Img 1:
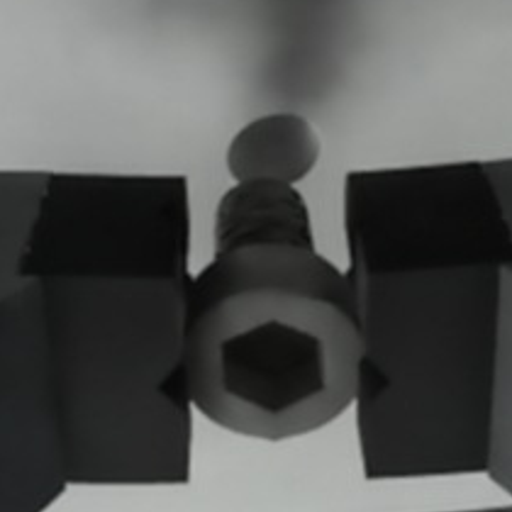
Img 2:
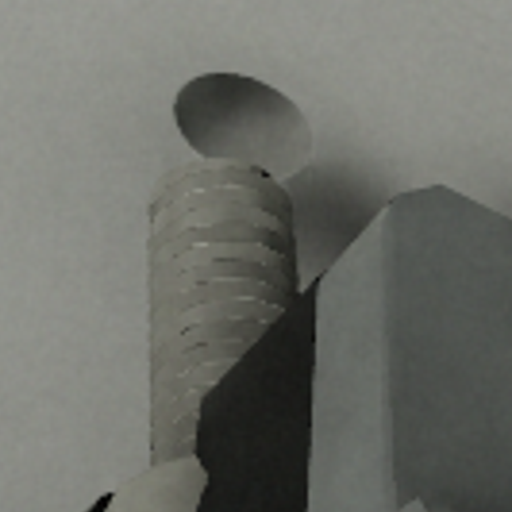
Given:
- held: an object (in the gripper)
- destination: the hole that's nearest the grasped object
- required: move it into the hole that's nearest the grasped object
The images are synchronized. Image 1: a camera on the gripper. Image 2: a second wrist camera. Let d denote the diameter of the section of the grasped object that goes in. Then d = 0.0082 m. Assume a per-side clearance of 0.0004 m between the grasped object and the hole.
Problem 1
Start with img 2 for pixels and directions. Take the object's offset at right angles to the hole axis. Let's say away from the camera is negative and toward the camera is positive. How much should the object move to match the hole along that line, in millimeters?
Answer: -3 mm

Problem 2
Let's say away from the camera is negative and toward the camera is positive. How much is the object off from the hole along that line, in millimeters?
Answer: +3 mm

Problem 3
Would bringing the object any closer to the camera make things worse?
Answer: Yes

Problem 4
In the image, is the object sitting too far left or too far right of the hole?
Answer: Right

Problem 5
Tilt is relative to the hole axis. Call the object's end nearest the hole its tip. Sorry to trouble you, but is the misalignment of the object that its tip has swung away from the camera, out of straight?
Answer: Yes

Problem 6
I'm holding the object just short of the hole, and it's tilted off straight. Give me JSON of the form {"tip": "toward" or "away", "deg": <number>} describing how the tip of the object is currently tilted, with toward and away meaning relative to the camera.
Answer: {"tip": "away", "deg": 7}

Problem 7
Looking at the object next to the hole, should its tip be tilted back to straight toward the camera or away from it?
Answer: Its tip should be tilted back toward the camera.

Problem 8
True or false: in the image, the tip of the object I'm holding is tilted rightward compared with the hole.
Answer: False

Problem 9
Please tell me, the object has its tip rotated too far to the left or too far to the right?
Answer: Too far to the left.
